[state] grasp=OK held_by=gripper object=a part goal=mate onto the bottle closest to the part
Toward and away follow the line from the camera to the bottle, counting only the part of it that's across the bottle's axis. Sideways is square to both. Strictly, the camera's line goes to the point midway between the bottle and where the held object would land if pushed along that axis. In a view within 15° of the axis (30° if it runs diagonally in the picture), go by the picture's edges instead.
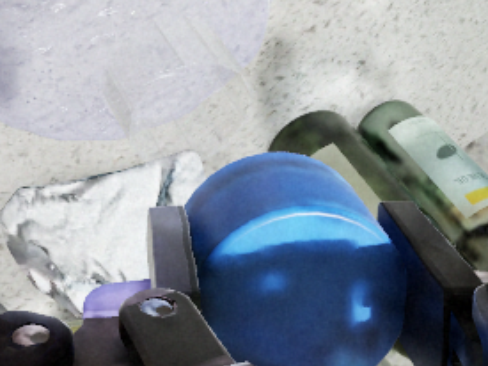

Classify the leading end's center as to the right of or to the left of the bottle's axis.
left
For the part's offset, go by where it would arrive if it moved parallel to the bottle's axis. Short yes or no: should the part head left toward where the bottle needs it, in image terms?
No
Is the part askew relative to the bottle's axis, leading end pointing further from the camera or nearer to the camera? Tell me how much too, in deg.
further, 24.8 deg
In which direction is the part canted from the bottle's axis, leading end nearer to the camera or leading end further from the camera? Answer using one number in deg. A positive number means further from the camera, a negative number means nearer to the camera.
24.8
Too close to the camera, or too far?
Too close.
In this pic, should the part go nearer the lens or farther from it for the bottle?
Farther
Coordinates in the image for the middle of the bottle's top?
[192, 117]
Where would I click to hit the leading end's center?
[268, 239]
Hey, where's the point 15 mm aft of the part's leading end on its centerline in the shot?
[285, 277]
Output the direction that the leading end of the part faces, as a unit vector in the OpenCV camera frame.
[-0.07, -0.33, 0.94]
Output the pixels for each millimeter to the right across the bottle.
3.8
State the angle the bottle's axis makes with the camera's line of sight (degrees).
46.3 deg
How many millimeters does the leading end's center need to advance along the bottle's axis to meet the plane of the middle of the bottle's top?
48.0 mm
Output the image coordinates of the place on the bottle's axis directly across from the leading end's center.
[279, 249]
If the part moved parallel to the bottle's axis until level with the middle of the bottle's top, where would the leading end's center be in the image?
[181, 106]
